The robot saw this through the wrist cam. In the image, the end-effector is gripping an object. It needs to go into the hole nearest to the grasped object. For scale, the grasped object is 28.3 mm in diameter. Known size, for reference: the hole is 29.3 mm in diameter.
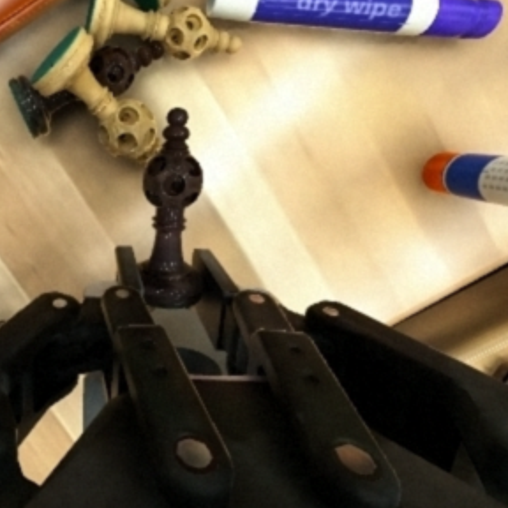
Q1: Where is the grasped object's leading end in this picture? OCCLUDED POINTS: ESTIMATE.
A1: [164, 292]

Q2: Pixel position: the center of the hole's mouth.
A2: [180, 367]

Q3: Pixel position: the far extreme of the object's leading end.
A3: [165, 277]

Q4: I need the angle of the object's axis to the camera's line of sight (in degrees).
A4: 65°

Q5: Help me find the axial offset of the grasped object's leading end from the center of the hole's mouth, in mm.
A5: 26.5 mm

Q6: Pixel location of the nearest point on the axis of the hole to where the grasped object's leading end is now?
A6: [183, 300]

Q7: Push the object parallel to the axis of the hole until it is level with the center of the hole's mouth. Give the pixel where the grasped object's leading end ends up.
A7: [161, 355]

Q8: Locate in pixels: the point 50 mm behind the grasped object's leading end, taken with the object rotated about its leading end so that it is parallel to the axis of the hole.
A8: [169, 161]

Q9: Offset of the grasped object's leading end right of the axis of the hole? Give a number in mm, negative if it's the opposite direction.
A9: -7.1

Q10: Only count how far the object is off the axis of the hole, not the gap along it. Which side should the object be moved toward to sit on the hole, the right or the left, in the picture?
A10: right

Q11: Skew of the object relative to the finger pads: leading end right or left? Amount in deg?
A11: right, 1°

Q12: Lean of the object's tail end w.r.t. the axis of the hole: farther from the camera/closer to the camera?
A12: closer

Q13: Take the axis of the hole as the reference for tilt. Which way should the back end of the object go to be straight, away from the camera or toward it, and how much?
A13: Away from the camera, 3 degrees.

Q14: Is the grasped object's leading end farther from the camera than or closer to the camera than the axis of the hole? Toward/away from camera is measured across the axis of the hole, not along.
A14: farther

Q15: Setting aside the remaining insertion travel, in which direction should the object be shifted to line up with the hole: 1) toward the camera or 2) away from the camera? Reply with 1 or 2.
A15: 1

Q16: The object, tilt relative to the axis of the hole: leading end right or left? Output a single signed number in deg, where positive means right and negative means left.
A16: -1
